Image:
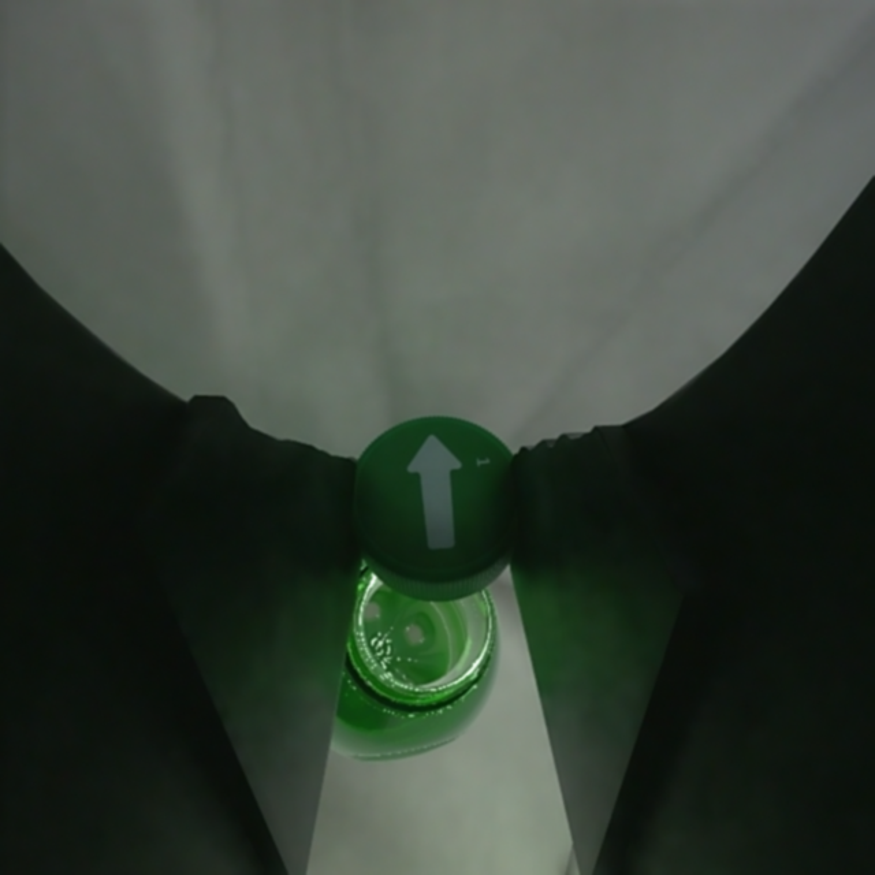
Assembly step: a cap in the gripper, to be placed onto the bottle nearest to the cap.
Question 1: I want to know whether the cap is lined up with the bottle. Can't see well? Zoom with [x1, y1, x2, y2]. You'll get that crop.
[140, 350, 640, 850]
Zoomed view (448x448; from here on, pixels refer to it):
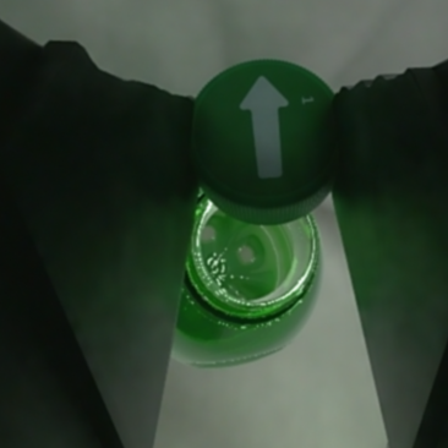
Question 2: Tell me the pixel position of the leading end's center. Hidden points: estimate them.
[266, 151]
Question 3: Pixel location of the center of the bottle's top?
[256, 241]
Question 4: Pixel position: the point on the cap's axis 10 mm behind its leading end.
[266, 131]
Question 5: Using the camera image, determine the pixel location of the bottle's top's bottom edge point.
[256, 311]
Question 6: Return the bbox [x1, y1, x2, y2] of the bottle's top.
[192, 177, 318, 310]
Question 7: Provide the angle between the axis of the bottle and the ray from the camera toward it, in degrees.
9°
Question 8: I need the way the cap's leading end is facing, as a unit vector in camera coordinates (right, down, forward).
[0.01, 0.49, 0.87]
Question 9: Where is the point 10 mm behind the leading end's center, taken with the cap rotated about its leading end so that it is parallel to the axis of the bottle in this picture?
[275, 137]
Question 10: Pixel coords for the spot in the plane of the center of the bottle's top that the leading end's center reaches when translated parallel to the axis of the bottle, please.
[264, 155]
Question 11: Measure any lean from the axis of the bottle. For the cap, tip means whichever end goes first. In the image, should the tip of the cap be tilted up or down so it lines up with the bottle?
up
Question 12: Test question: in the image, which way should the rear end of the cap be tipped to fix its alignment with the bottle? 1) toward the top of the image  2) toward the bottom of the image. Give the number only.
2
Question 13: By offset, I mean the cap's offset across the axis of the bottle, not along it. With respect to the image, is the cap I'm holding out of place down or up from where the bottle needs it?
up
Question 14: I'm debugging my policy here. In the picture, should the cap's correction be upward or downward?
Downward
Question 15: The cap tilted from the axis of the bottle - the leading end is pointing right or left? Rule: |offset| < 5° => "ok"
Right
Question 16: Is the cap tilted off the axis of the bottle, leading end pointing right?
Yes
